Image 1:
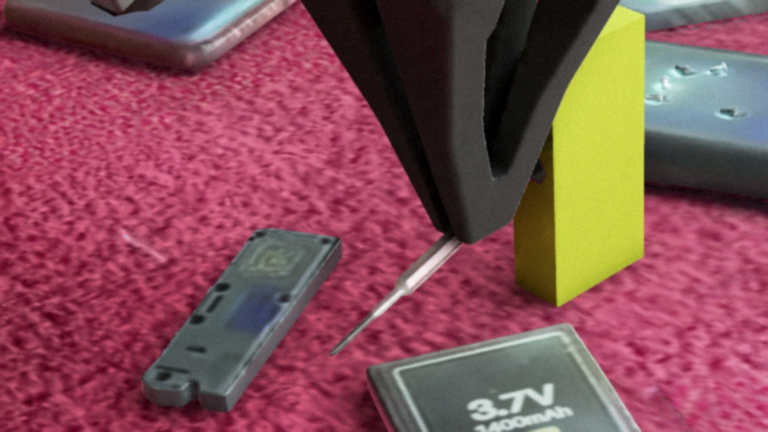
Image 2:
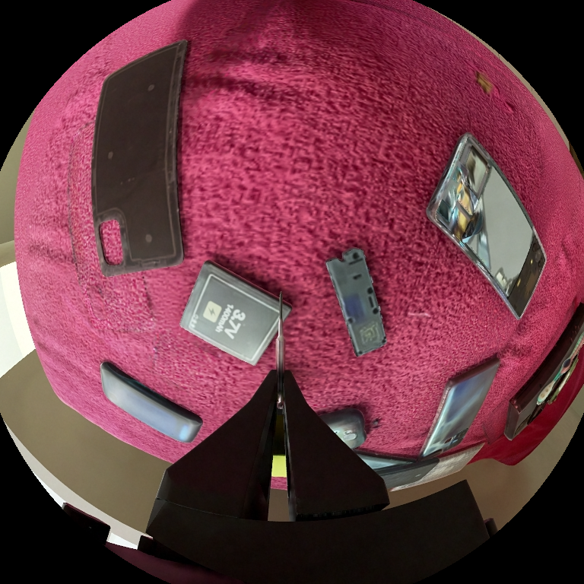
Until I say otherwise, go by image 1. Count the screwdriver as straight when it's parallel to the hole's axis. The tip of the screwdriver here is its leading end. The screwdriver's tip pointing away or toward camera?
toward
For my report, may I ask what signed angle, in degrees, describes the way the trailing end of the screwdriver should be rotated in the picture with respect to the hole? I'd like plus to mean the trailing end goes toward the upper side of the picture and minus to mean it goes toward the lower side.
+13.2°
